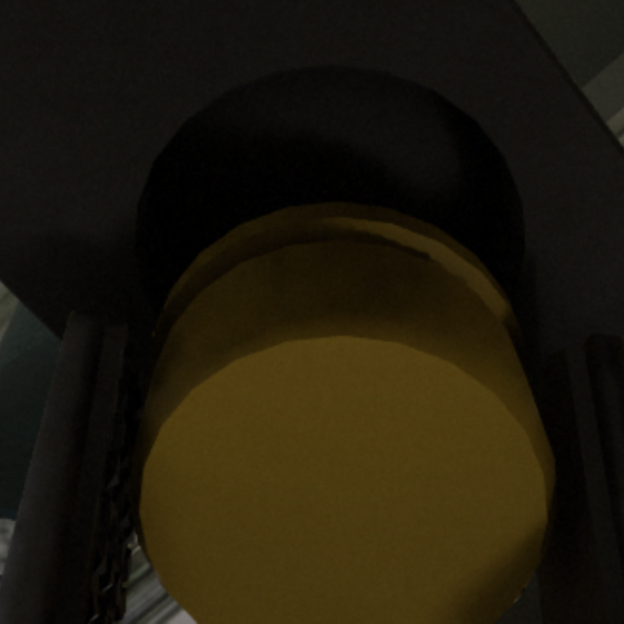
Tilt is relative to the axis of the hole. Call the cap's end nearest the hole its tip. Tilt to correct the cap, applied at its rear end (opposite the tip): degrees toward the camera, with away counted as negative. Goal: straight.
-5°

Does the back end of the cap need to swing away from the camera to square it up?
Yes

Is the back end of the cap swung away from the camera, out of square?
No

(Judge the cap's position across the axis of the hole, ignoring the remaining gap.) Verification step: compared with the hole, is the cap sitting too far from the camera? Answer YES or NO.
YES

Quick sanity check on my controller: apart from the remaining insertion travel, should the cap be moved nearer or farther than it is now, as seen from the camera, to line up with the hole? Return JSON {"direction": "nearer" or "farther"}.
{"direction": "nearer"}

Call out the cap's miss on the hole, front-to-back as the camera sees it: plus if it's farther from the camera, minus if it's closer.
+15 mm
